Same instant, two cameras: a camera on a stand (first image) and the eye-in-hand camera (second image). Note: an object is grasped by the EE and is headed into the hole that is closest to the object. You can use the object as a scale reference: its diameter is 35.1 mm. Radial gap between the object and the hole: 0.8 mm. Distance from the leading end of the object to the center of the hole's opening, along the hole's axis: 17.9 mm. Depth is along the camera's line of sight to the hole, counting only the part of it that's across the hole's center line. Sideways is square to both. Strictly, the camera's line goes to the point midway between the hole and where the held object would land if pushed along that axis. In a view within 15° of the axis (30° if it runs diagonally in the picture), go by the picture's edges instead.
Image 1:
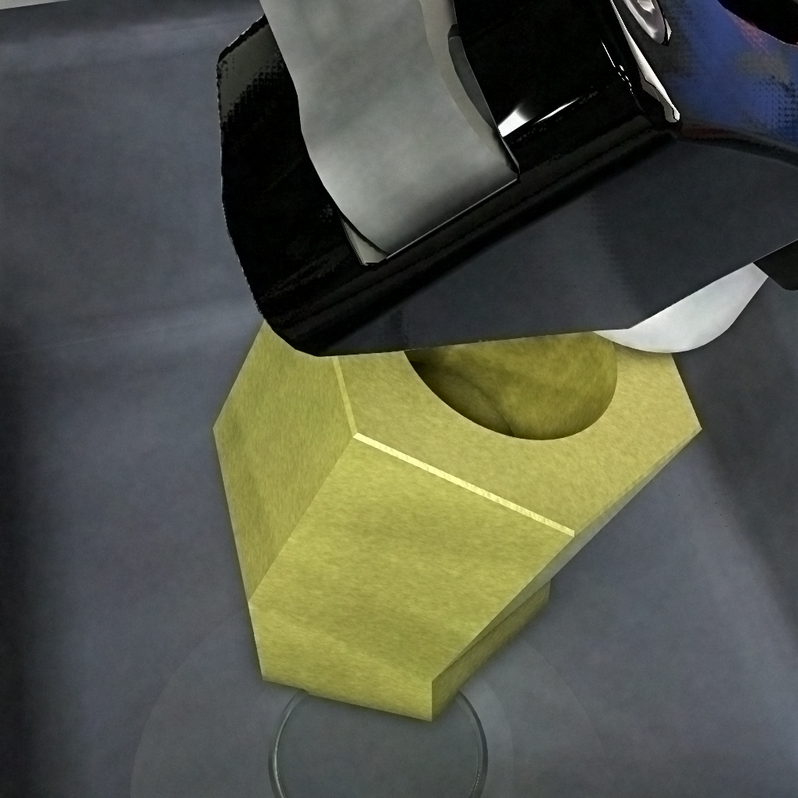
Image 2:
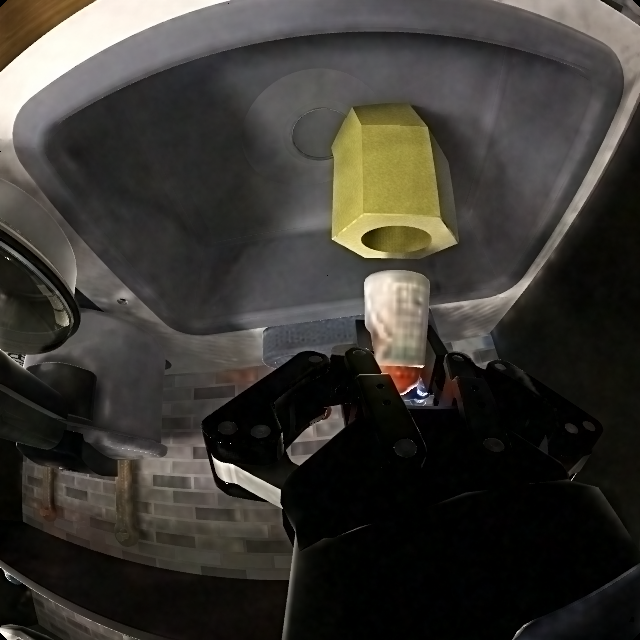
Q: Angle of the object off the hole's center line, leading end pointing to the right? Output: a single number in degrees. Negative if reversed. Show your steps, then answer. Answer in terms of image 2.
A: Leading end at (397, 279)
50 mm back along its center line: (394, 374)
If it were straight, that would be at (395, 374)
The difference has a component of 1.6 px to the left
At about 1.94 px/mm, that's 1.6 / 1.94 = 0.8 mm
Its back end leans asin(0.8 / 50) = 1° that way, so its leading end points to the right
So: 1

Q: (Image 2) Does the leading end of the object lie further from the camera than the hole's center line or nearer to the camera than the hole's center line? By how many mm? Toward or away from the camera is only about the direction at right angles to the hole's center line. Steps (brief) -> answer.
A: Image 2: leading end at (397, 279), hole at (396, 240)
Image 1: leading end at (624, 258), hole at (507, 335)
Let g be the gap along the axis, d the offset away from image 2's camera, and s the offset to the right in image 2
s ≈ -0.1 mm
In image 2 it looks 20.7 mm out along the axis: 0.93 g + 0.38 d = 20.7
In image 1 it looks 7.1 mm across the axis (right is positive): 0.64 d - 0.77 s = 7.1
Solving: g = 17.8 mm, d = 11.0 mm
So: Further, 11.0 mm

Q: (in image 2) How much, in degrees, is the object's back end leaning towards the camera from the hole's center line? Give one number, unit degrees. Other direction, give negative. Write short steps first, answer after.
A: If it were straight, the object would be seen about 75° from end-on
It's seen about 72° from end-on
Its back end leans 75 - 72 = 3° nearer to the camera, so its leading end points further from the camera
So: 3
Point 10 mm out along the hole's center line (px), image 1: (536, 294)
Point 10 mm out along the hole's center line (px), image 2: (397, 258)
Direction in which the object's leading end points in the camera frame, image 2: [0.07, -0.98, 0.17]
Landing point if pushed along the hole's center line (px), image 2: (396, 248)
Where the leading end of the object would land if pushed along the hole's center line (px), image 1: (568, 330)
